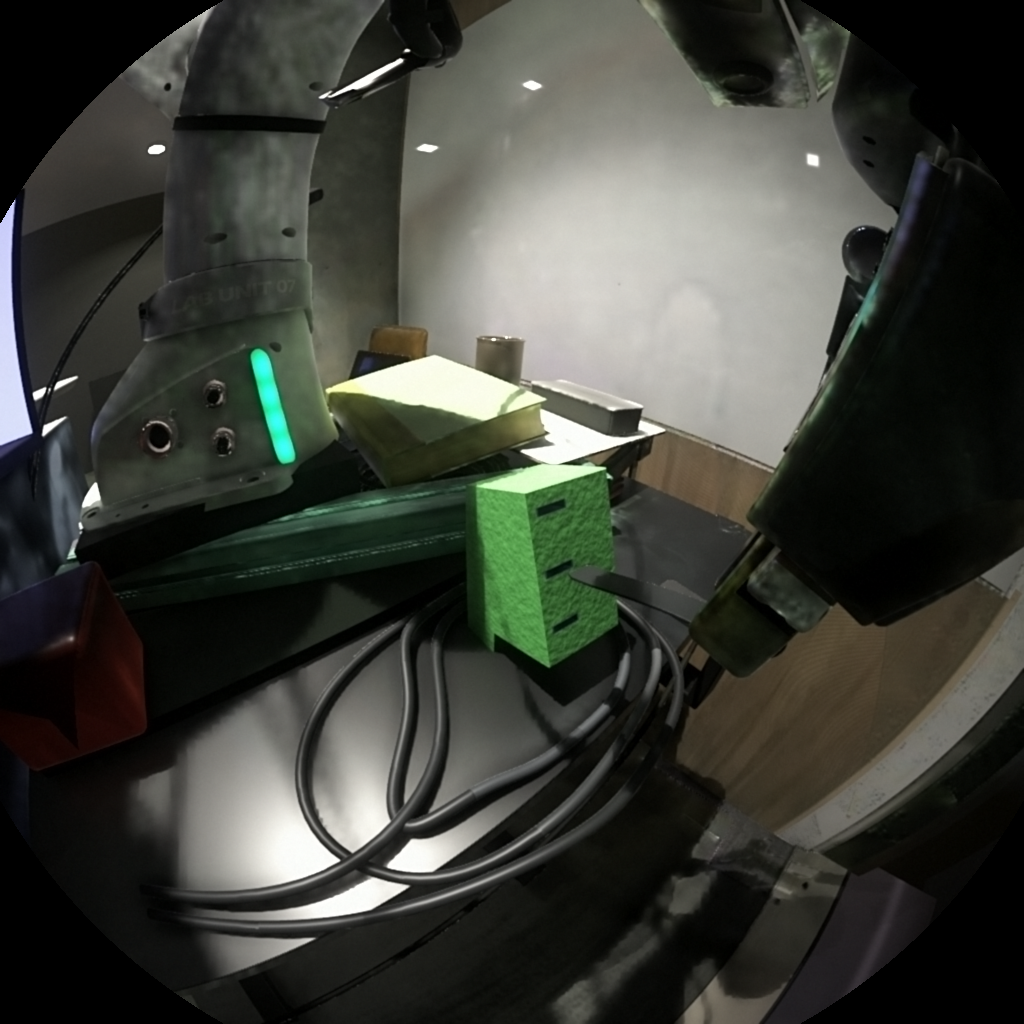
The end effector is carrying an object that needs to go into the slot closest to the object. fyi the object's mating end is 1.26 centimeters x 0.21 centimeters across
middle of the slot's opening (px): [559, 569]
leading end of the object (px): [577, 570]
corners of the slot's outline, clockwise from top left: [546, 571], [571, 559], [571, 567], [547, 578]
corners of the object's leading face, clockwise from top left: [566, 573], [587, 564], [587, 567], [567, 576]
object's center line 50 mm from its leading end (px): [689, 613]
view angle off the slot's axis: 45 degrees
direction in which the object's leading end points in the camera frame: [-0.58, -0.18, 0.79]
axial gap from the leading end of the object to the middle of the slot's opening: 14 mm
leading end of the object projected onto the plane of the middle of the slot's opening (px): [554, 562]
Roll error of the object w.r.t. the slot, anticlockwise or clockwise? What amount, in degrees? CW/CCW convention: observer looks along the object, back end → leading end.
clockwise, 2 degrees
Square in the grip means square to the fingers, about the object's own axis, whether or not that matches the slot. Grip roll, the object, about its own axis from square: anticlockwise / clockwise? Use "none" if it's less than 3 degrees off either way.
none
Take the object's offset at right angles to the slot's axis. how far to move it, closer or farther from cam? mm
farther, 4 mm
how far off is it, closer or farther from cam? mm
closer, 4 mm
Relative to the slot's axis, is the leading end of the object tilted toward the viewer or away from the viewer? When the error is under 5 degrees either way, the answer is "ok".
ok
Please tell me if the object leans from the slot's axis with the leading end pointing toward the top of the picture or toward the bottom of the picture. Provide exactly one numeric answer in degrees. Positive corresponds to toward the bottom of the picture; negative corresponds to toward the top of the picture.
-3
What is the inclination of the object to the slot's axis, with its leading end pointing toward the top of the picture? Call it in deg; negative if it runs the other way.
3
